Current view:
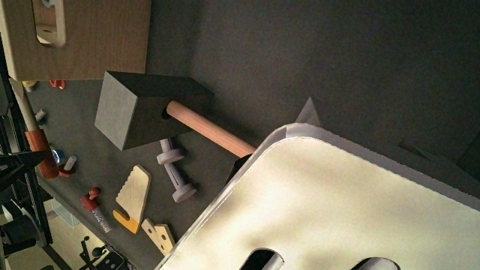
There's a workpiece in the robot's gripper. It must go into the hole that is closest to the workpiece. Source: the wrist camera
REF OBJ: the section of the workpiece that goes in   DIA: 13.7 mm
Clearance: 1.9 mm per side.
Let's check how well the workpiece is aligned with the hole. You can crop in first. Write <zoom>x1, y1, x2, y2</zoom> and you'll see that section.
<zoom>140, 50, 240, 150</zoom>
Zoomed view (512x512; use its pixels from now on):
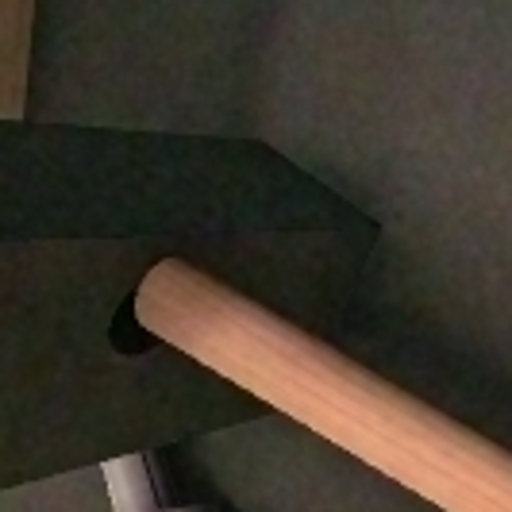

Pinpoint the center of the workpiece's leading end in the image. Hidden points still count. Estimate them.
(158, 288)

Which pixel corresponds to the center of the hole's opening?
(149, 315)

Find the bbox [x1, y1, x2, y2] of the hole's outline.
[109, 273, 188, 356]

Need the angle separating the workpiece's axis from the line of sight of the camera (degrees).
59°

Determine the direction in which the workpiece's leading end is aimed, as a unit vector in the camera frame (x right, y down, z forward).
[-0.85, -0.49, 0.18]

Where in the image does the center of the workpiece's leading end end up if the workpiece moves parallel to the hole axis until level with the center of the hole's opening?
(146, 279)

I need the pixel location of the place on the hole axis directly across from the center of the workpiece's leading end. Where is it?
(161, 324)

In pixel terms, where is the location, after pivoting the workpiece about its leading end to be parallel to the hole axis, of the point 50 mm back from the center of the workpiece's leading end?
(376, 460)

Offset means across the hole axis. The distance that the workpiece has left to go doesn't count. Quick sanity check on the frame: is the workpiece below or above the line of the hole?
Above

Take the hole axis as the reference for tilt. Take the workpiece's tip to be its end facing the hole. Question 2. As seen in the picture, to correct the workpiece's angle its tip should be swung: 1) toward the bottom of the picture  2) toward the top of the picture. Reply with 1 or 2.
2

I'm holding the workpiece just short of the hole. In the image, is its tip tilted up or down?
Down

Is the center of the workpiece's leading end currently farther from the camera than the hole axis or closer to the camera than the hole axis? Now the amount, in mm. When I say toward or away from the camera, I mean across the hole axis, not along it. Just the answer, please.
Closer, 7.5 mm

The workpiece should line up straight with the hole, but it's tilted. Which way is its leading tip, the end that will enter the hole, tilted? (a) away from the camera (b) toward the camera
b

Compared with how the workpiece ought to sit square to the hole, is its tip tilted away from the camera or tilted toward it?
Toward it
